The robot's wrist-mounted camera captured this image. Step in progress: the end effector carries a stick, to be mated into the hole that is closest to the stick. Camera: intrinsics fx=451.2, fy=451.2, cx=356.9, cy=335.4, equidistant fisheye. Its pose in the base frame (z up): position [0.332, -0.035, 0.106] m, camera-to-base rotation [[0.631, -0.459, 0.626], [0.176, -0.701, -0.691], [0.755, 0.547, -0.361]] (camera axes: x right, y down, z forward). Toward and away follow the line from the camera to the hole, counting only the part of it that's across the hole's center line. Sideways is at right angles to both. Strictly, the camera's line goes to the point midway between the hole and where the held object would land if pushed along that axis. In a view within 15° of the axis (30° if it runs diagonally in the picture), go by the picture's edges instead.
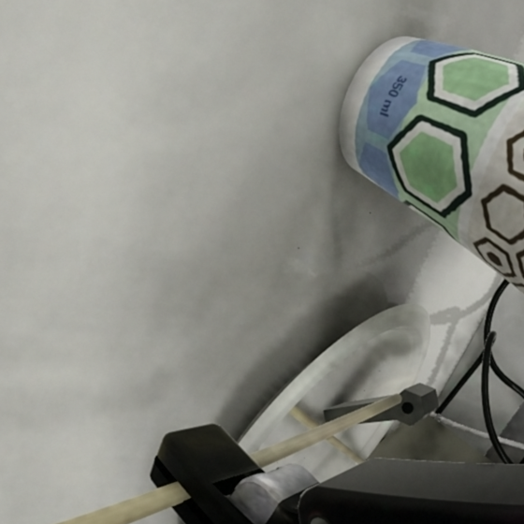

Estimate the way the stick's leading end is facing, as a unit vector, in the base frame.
[0.87, -0.50, 0.00]
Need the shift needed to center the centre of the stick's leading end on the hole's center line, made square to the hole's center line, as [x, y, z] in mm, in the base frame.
[-6.0, -10.1, 1.7]
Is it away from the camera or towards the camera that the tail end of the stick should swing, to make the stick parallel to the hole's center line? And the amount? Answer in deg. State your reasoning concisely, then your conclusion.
Leading end at [397, 398]
50 mm back along its center line: [352, 418]
If it were straight, that would be at [353, 417]
The difference has a component of 0.7 px away from the camera
At about 2.03 px/mm, that's 0.7 / 2.03 = 0.3 mm
Its tail end leans asin(0.3 / 50) = 0° that way
Answer: 0°
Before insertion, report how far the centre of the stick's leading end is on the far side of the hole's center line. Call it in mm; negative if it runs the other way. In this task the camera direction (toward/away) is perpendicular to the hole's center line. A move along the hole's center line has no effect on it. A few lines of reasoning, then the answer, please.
Leading end at [397, 398], hole at [407, 408]
Gap along the axis ≈ 28.1 mm
Pushed straight in, it lands at [415, 390]
Its miss has a component of 14.9 px towards the camera
Scale that way ≈ 1.58 px/mm
Offset = 14.9 / 1.58 = 9.4 mm
Answer: -9.4
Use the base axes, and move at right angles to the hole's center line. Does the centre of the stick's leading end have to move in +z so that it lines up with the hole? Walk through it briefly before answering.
Move down in the image ≈ 7.3 mm, along [-0.25, -0.42, 0.87]
Move away from the camera ≈ 9.4 mm, along [-0.44, -0.75, -0.49]
z: 7.3 × 0.87 + 9.4 × -0.49 = 1.7 mm
Answer: Yes
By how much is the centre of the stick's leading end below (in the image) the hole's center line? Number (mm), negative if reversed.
-7.3
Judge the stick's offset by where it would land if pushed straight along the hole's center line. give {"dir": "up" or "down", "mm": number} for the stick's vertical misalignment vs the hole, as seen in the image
{"dir": "up", "mm": 7.3}
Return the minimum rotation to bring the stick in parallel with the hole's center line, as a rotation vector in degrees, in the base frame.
[0, 0, -1]
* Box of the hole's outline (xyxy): [401, 401, 413, 414]
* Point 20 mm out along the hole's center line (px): [394, 414]
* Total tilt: 1°
